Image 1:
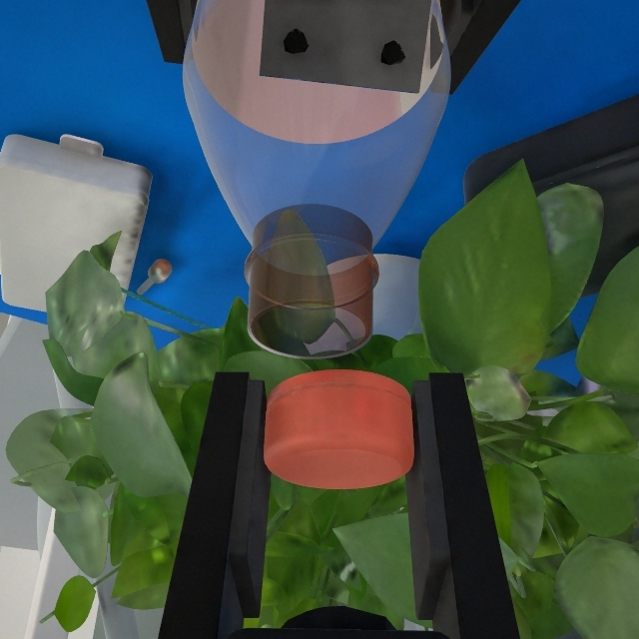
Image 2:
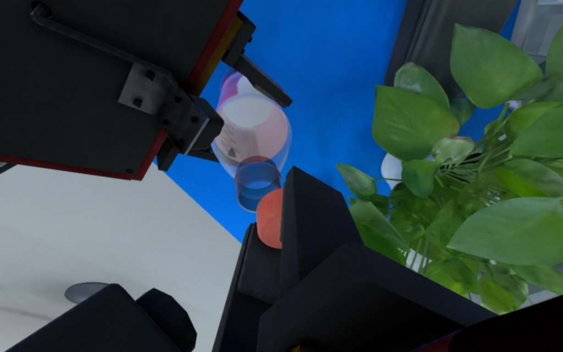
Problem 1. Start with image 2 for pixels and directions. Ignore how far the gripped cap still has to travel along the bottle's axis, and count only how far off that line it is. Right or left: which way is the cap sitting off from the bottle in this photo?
right

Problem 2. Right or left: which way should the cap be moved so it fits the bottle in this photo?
left

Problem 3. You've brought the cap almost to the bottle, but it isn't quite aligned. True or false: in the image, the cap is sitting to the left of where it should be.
False

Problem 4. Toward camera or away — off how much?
2 mm away from the camera.

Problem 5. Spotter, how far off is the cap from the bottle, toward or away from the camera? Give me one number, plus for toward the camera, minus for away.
-2 mm
